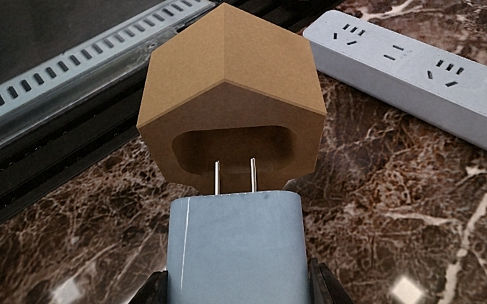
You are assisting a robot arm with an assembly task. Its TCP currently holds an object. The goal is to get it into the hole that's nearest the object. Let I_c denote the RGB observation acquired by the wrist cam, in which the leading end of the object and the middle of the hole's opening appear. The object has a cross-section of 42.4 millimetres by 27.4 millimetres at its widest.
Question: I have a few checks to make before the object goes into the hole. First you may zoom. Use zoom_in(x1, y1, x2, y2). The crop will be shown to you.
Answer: zoom_in(130, 54, 380, 304)
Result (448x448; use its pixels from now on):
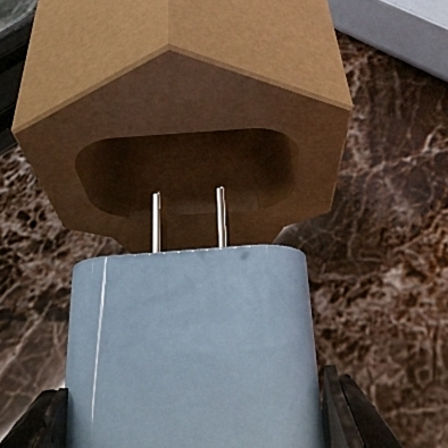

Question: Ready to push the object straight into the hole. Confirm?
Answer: Not yet. Swing the object's tail end 11° closer to the camera, pivoting on its leading end. Twist it 7° clockwise, as seen from its tail end. Move the object 2 mm closer to the camera. Then guide it straight in.

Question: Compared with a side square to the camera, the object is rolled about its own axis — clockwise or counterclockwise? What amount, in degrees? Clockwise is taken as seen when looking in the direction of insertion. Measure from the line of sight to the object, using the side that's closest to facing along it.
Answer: Counterclockwise, 11°
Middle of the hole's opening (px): (189, 177)
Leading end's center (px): (191, 192)
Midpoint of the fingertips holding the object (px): (192, 404)
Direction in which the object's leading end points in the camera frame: [-0.03, -0.91, 0.41]
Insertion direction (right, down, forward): [-0.03, -0.82, 0.57]
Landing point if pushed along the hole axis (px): (190, 182)
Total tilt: 11°
